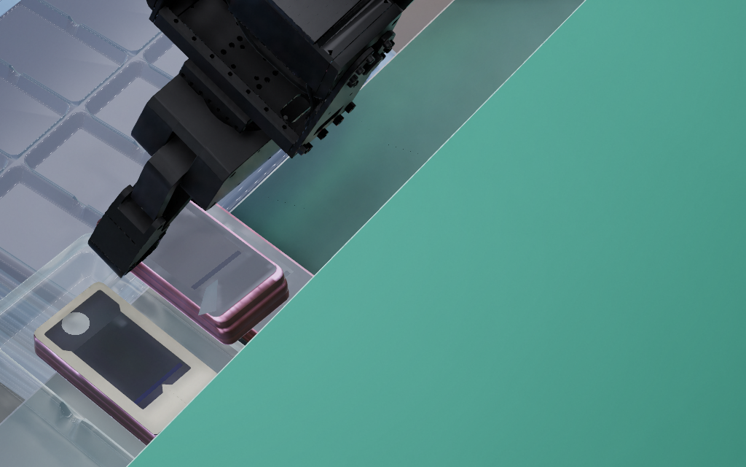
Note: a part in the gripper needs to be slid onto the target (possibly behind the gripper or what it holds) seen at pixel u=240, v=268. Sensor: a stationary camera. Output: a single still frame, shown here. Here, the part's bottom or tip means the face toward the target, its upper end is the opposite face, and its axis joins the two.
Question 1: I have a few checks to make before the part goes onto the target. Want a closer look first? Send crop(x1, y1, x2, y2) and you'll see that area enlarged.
crop(0, 17, 450, 467)
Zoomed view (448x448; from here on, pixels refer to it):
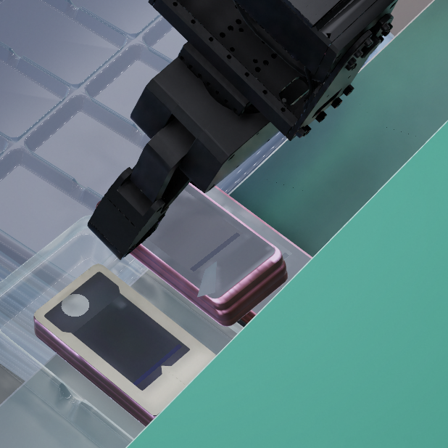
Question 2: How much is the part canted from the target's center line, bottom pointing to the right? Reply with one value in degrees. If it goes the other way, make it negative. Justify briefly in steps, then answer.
Bottom at (191,251)
10 mm back along its center line: (191,240)
If it were straight, that would be at (191,240)
The difference has a component of 0.3 px to the left
At about 1.79 px/mm, that's 0.3 / 1.79 = 0.2 mm
Its upper end leans asin(0.2 / 10) = 1° that way, so its bottom points to the right
Final answer: 1
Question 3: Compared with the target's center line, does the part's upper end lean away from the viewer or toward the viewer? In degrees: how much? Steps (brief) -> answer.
If it were straight, the part would be seen about 37° from end-on
It's seen about 39° from end-on
Its upper end leans 39 - 37 = 2° away from the viewer, so its bottom points toward the viewer
Final answer: 2° away
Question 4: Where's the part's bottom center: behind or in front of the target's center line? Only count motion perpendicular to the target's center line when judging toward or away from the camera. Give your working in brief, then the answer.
Bottom at (191,251), target at (238,250)
Gap along the axis ≈ 2.5 mm
Pushed straight on, it lands at (191,254)
Its miss has a component of 4.5 px toward the viewer
Scale that way ≈ 1.41 px/mm
Offset = 4.5 / 1.41 = 3.2 mm
Final answer: In front
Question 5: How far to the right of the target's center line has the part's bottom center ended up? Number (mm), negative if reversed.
-26.7
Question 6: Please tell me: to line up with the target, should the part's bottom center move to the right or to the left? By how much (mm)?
26.7 mm right
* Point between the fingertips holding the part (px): (153,217)
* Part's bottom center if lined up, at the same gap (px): (239,248)
